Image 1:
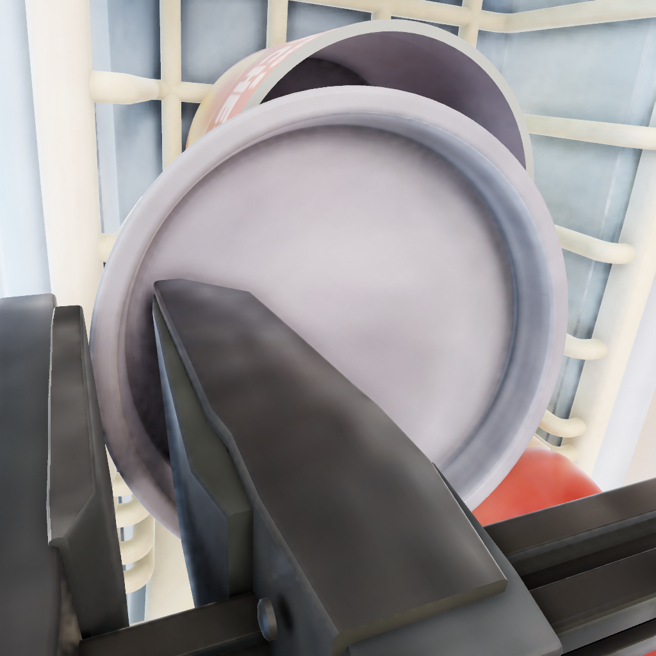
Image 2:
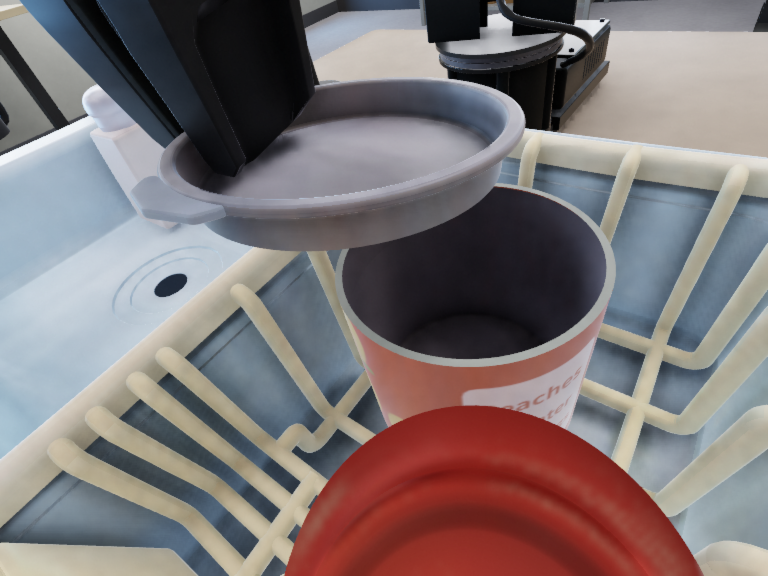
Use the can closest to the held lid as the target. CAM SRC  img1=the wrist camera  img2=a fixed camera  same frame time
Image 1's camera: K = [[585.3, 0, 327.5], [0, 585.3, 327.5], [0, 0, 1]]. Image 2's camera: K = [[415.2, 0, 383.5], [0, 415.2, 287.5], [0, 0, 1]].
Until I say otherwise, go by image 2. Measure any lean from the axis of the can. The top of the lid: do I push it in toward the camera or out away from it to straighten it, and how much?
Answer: In toward the camera, 5 degrees

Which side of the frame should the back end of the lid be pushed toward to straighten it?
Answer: Left

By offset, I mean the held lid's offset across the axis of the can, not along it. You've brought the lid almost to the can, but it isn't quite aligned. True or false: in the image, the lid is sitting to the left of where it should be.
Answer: True
